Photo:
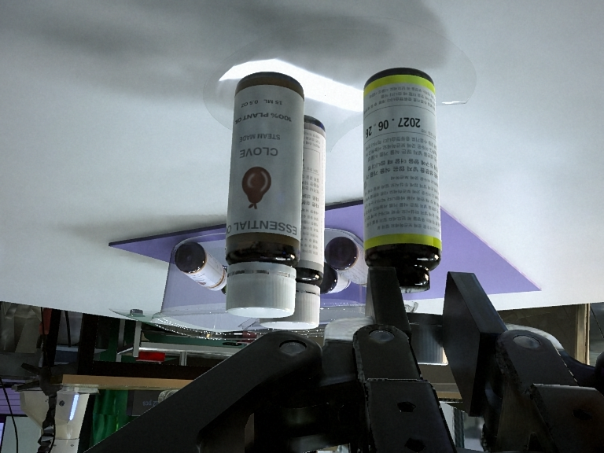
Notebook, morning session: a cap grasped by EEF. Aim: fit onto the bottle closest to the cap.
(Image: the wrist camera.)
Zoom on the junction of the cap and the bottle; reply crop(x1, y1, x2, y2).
crop(340, 250, 480, 390)
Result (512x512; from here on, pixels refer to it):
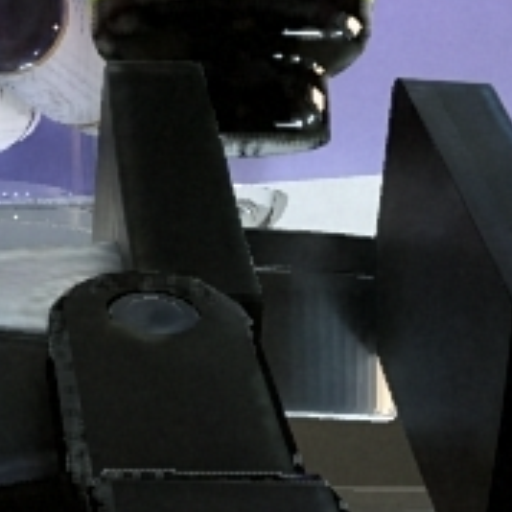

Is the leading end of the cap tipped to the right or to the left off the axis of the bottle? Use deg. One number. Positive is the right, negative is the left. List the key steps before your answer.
Leading end at [265, 238]
10 mm back along its center line: [263, 364]
If it were straight, that would be at [268, 364]
The difference has a component of 5.3 px to the left
At about 12.76 px/mm, that's 5.3 / 12.76 = 0.4 mm
Its back end leans asin(0.4 / 10) = 2° that way, so its leading end points to the right
So: 2

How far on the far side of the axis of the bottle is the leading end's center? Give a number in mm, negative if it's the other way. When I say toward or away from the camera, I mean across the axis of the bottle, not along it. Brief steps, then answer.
Leading end at [265, 238], bottle at [232, 140]
Gap along the axis ≈ 8.4 mm
Pushed straight on, it lands at [262, 136]
Its miss has a component of 4.4 px nearer to the camera
Scale that way ≈ 2.29 px/mm
Offset = 4.4 / 2.29 = 1.9 mm
So: -1.9

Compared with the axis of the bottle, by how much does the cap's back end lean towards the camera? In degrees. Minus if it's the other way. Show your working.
If it were straight, the cap would be seen about 82° from end-on
It's seen about 86° from end-on
Its back end leans 86 - 82 = 4° further from the camera, so its leading end points nearer to the camera
So: -4

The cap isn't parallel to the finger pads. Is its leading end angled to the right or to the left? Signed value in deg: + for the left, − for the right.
-1
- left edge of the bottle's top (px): [134, 141]
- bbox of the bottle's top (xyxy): [135, 121, 330, 158]
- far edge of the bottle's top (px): [233, 158]
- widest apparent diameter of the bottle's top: 195 px
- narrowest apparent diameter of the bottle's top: 36 px
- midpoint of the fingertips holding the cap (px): [283, 192]
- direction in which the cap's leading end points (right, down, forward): [0.05, -0.98, 0.21]
